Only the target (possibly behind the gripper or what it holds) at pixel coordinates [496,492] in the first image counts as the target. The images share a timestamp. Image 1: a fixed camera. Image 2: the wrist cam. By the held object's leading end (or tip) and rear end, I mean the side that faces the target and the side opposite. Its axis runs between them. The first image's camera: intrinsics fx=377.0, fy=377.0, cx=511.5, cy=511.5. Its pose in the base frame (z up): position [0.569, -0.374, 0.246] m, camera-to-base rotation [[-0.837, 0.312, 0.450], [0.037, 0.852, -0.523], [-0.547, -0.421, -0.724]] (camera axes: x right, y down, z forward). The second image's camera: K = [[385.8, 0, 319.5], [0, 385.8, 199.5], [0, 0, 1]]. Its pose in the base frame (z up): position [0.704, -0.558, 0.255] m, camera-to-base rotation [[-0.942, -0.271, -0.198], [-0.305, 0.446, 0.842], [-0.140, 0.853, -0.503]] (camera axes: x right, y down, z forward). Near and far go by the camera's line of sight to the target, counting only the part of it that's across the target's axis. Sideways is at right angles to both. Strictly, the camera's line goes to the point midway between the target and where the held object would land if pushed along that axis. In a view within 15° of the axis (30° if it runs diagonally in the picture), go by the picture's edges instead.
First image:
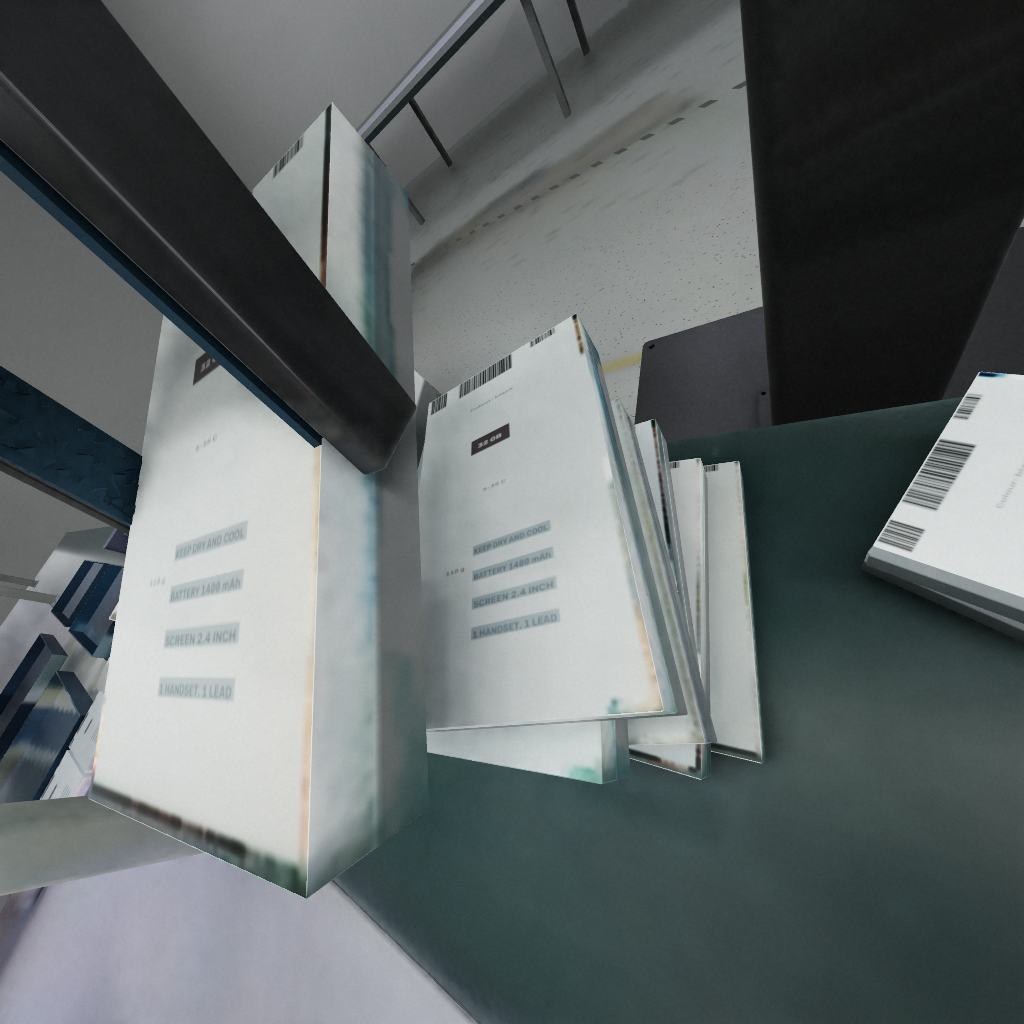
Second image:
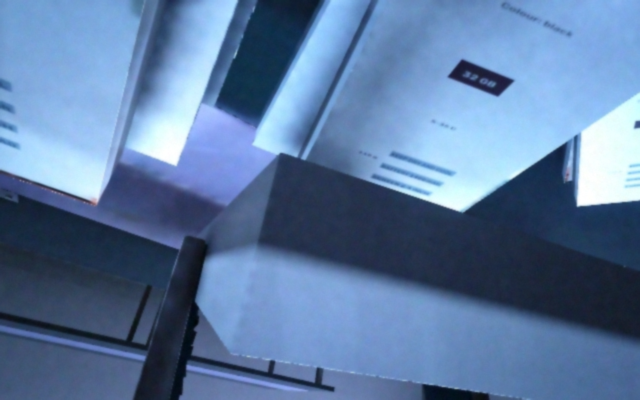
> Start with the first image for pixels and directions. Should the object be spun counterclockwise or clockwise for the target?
Counterclockwise
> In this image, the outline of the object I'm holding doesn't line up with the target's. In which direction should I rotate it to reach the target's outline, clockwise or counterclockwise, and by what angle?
Counterclockwise, 7°.
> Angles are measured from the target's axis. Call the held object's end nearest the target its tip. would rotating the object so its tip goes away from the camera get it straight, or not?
no
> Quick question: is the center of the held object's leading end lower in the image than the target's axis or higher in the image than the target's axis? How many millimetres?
30.7 mm lower
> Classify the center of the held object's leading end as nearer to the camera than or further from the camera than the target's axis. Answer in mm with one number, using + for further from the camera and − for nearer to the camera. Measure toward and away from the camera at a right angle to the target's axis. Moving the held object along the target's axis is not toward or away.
13.2
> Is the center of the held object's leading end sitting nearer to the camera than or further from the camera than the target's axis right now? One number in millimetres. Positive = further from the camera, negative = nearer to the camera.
13.2
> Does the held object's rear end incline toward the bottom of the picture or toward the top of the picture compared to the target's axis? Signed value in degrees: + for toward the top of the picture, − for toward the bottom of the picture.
-12
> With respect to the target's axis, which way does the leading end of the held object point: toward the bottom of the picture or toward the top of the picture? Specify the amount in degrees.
12° up
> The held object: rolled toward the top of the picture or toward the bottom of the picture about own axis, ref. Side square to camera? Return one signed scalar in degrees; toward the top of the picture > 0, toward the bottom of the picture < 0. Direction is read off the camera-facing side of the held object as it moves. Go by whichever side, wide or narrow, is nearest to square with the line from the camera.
22
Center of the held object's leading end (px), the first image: [305, 481]
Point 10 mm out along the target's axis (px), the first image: [480, 479]
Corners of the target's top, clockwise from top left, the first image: [427, 402], [577, 311], [666, 713], [389, 733]
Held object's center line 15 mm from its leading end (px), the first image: [249, 467]
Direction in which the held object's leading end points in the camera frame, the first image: [0.50, 0.16, 0.85]
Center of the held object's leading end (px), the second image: [341, 251]
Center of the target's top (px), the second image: [440, 133]
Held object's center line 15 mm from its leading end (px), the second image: [333, 295]
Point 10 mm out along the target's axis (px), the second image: [441, 153]
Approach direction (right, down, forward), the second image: [0.14, -0.85, 0.50]
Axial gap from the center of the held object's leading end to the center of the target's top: 54.1 mm
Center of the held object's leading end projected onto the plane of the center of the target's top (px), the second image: [356, 130]
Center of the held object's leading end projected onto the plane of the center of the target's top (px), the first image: [434, 547]
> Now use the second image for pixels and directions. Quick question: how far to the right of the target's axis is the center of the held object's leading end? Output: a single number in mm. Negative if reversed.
-33.4
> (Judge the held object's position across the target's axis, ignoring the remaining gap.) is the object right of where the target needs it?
no
